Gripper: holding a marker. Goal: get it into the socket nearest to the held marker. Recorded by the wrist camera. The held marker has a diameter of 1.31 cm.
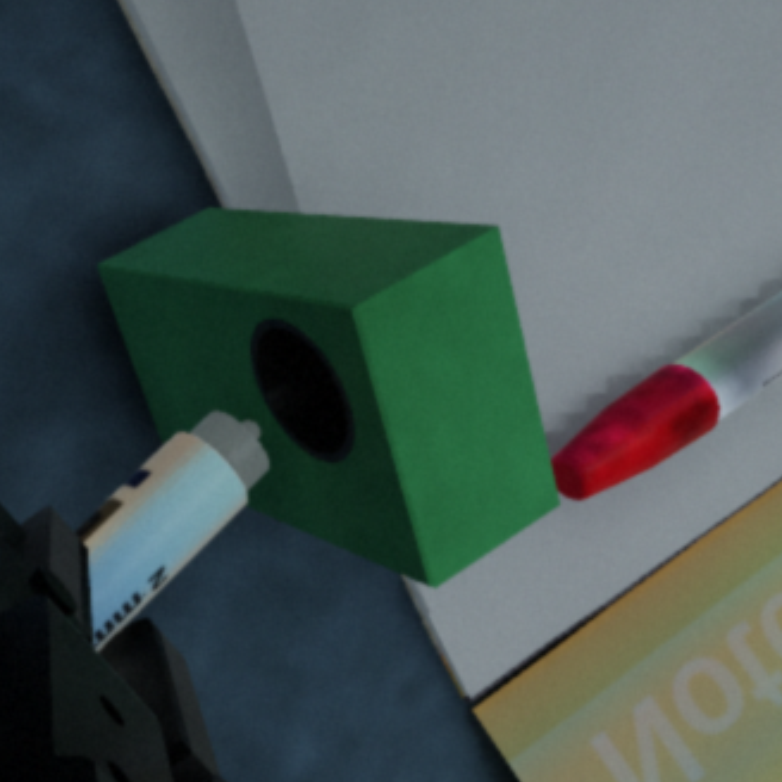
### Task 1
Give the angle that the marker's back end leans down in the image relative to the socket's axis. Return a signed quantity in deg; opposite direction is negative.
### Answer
13
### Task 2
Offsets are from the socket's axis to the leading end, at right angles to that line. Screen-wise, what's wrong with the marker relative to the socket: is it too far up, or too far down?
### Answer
It's too far down on the screen.
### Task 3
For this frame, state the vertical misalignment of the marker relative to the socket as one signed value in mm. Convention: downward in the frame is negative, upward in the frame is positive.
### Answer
-0.8 mm
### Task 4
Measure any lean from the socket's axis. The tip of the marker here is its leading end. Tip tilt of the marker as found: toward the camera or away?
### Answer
As found, the tip is tilted 2° toward the camera.
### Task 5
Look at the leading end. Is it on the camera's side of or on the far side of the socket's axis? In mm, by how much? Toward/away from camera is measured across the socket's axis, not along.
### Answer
Far side, 7.6 mm
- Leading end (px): [256, 424]
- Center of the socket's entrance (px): [300, 391]
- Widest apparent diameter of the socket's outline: 140 px
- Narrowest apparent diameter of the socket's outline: 66 px
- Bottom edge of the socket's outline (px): [335, 452]
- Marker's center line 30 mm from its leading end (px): [99, 577]
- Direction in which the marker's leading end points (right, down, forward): [0.70, -0.67, 0.25]
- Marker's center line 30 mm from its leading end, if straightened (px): [69, 532]
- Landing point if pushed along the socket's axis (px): [280, 410]
